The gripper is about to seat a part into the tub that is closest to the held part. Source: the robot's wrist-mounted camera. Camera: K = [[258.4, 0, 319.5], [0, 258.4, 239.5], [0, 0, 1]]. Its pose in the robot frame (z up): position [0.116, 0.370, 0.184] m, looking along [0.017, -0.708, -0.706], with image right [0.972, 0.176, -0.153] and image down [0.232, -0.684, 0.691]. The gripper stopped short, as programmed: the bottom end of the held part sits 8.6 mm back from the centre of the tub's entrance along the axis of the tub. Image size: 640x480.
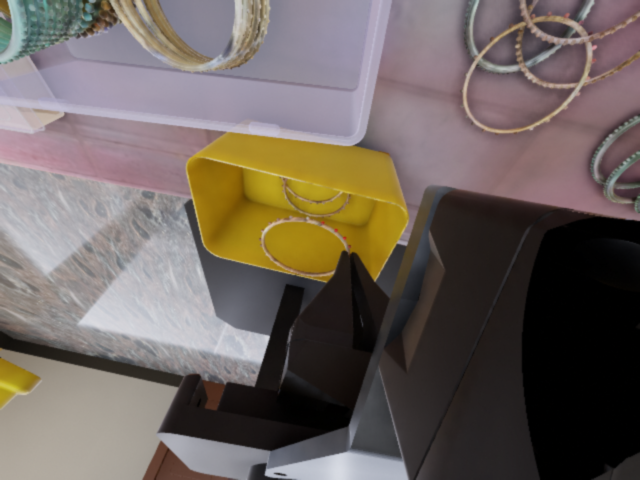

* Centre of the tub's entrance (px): x=292, y=234
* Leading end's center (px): x=305, y=248
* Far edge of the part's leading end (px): x=297, y=271
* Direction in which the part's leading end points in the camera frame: [0.17, -0.75, 0.64]
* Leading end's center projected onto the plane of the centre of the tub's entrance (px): x=308, y=238

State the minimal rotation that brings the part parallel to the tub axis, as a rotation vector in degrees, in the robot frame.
[-5, 0, 0]

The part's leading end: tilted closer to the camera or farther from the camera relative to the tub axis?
Closer

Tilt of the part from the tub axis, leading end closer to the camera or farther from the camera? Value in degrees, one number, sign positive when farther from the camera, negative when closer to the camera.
-5

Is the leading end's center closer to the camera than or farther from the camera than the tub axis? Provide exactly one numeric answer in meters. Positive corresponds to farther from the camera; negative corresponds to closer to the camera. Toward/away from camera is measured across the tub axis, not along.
0.0002

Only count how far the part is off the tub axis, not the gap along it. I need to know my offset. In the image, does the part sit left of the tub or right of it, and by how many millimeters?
Right of it, 10.4 mm

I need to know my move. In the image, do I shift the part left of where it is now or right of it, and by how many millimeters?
Left of it, 10.4 mm

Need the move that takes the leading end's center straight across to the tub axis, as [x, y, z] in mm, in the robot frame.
[-10.3, 1.1, 0.0]
